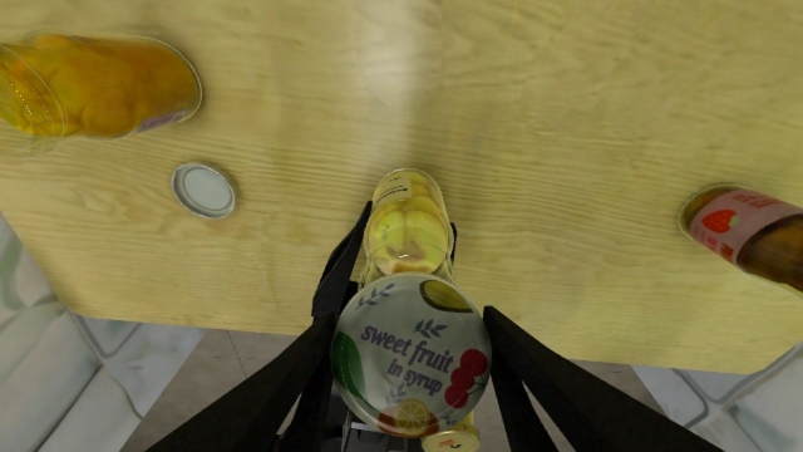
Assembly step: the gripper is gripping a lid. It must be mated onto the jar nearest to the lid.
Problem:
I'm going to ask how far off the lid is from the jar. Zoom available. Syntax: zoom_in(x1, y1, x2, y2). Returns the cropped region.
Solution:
zoom_in(230, 122, 560, 452)
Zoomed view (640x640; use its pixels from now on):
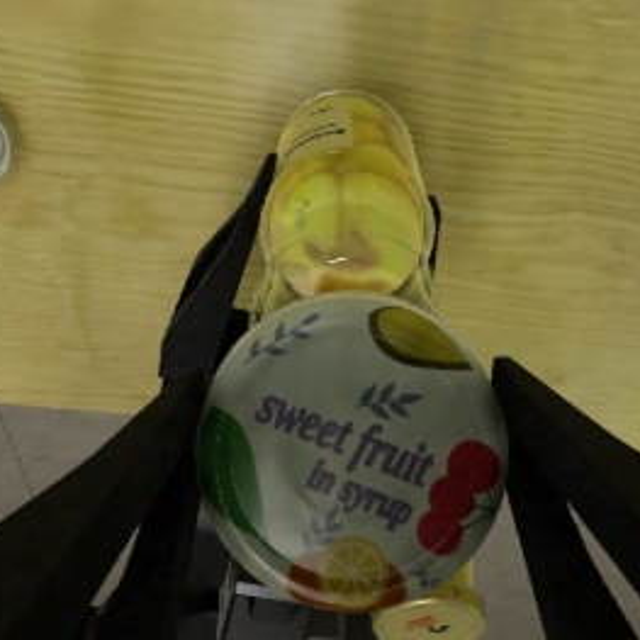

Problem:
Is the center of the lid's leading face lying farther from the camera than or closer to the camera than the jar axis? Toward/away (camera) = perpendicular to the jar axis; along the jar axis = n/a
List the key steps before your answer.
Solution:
Leading end at x=350, y=438, jar at x=348, y=337
Gap along the axis ≈ 39.5 mm
Pushed straight on, it lands at x=348, y=304
Its miss has a component of 32.3 px closer to the camera
Scale that way ≈ 2.79 px/mm
Offset = 32.3 / 2.79 = 11.6 mm
Answer: closer

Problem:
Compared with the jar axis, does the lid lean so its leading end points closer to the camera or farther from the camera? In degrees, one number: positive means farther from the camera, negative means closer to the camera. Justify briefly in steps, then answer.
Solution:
If it were straight, the lid would be seen about 54° from end-on
It's seen about 24° from end-on
Its back end leans 54 - 24 = 30° closer to the camera, so its leading end points farther from the camera
Answer: 30

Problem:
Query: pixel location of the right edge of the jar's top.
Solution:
x=447, y=336

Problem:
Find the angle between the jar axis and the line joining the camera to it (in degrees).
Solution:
45°

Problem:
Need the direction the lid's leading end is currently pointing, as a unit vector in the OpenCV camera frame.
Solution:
[0.02, 0.00, 1.00]

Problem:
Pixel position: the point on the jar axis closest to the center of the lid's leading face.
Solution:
x=350, y=473
